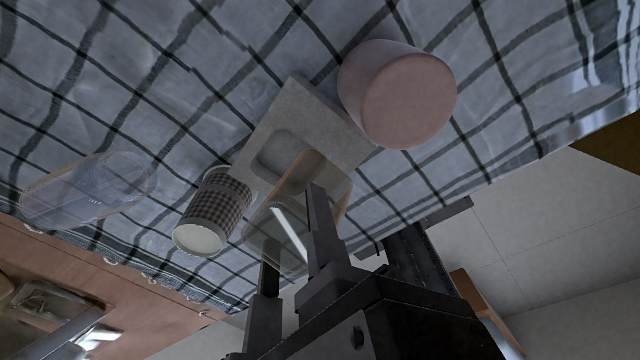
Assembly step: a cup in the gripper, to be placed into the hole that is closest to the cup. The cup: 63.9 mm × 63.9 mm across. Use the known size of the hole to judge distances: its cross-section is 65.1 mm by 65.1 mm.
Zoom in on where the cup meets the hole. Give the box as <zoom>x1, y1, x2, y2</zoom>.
<zoom>230, 90, 430, 290</zoom>
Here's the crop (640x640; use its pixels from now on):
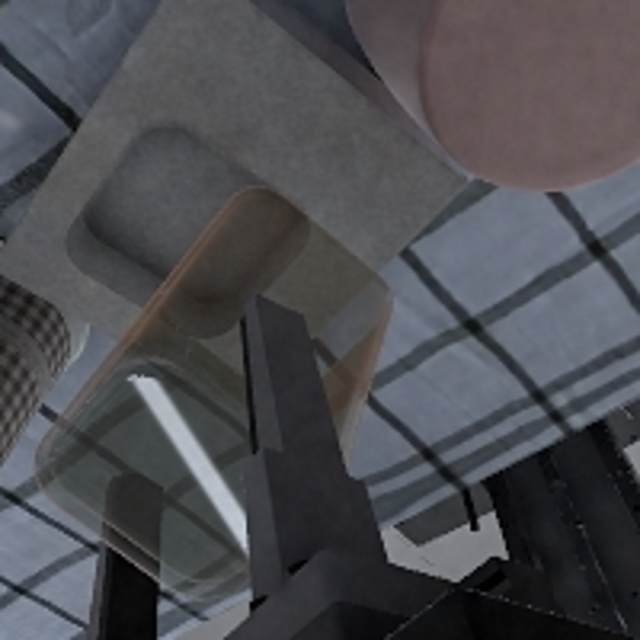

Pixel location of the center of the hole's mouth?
(186, 240)

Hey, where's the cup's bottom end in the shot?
(272, 302)

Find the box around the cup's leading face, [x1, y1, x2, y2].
[146, 168, 410, 416]

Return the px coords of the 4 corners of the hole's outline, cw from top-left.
(155, 102), (326, 225), (211, 350), (51, 253)

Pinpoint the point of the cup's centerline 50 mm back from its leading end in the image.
(230, 382)

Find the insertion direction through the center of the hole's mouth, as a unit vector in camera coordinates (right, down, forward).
[0.01, -0.54, 0.84]

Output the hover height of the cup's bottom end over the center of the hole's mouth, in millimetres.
10 mm

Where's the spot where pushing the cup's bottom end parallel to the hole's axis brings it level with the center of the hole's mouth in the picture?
(272, 286)

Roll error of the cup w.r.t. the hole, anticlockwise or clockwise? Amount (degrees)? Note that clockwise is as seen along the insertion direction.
anticlockwise, 0.9°

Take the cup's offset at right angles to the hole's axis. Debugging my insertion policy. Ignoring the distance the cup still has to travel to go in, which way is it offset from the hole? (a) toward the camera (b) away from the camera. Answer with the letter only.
b

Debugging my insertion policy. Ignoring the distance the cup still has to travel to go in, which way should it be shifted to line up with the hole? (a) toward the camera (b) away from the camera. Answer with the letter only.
a

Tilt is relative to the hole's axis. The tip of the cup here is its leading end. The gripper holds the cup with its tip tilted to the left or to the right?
The tip is tilted to the right.

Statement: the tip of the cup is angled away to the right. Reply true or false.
true

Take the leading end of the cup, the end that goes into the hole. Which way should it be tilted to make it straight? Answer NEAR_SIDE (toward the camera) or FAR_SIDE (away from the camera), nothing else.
NEAR_SIDE

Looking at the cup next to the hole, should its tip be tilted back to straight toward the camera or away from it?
Its tip should be tilted back toward the camera.
